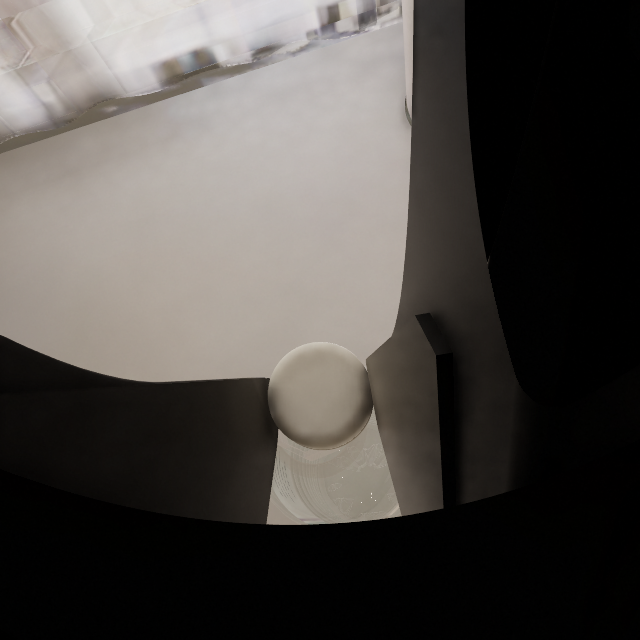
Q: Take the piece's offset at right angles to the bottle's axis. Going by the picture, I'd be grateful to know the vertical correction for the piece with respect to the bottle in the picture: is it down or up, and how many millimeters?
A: Down, 4 mm
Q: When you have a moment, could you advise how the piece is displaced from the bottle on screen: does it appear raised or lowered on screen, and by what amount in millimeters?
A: Raised, 4 mm
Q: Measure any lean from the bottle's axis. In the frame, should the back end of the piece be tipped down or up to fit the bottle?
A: up
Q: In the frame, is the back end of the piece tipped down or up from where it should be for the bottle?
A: down
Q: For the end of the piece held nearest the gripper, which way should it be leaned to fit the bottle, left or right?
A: left
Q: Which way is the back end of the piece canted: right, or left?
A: It's canted right.
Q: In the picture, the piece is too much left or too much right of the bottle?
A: Too much right
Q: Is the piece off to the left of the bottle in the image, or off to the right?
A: It's off to the right.
